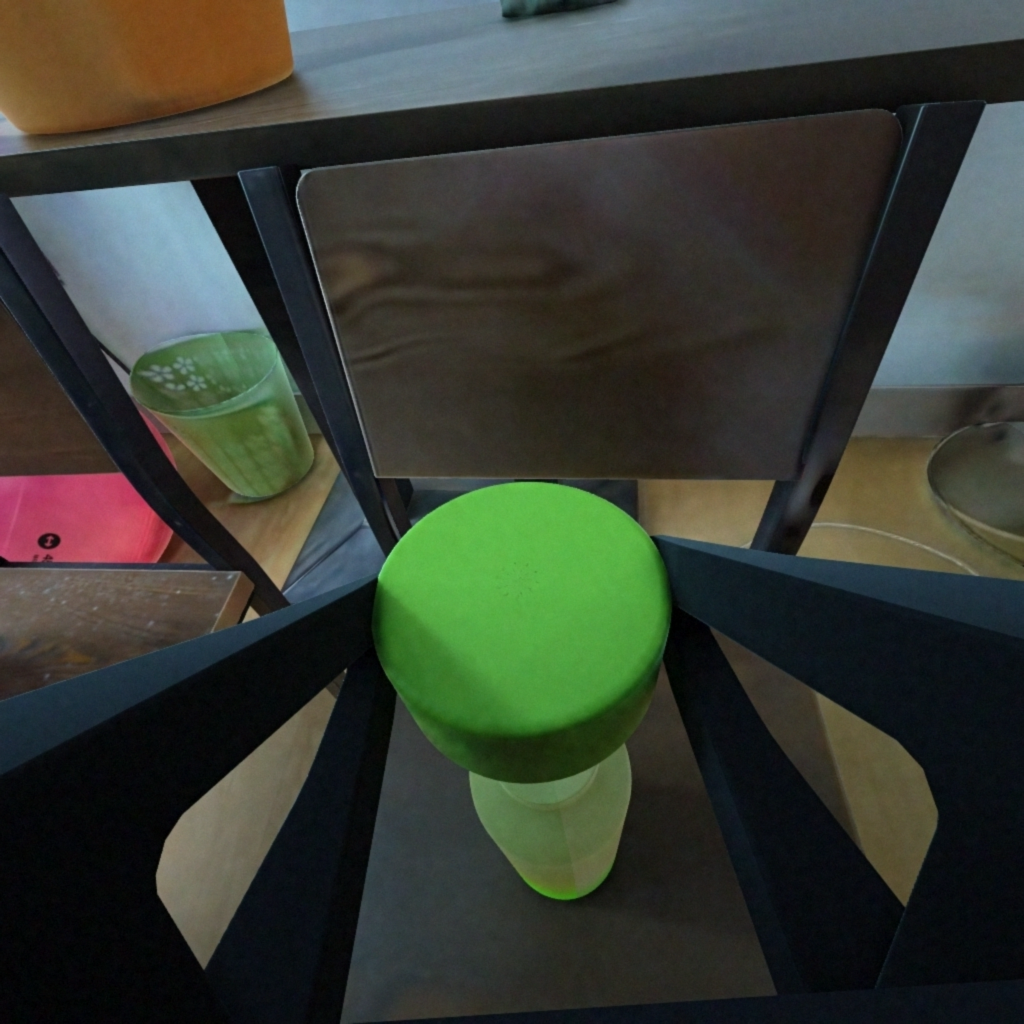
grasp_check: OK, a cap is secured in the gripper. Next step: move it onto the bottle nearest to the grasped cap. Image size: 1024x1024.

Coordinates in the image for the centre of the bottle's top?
[543, 741]
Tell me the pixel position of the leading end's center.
[528, 647]
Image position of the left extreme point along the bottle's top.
[488, 742]
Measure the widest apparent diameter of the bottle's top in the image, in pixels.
119
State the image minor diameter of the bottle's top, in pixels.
111
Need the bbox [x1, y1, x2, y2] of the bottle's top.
[488, 685, 600, 804]
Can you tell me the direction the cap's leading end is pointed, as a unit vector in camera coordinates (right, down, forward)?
[0.10, 0.69, 0.72]
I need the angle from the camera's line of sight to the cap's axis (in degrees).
29
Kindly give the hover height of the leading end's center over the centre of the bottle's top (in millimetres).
106
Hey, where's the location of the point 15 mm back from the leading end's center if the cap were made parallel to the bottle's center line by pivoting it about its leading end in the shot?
[520, 608]
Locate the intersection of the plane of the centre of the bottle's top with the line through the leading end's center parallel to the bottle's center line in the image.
[554, 782]
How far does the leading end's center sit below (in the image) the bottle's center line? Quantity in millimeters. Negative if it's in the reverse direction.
14
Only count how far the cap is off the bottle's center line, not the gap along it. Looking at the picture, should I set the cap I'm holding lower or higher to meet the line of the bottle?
higher
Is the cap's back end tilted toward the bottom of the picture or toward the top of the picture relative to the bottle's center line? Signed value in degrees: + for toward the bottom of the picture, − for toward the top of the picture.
-3
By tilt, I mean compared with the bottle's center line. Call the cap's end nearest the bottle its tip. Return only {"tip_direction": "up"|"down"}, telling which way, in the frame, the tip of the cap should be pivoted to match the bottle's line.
{"tip_direction": "up"}
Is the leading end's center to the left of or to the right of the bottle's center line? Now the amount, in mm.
3 mm right
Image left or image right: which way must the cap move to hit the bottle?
Image left
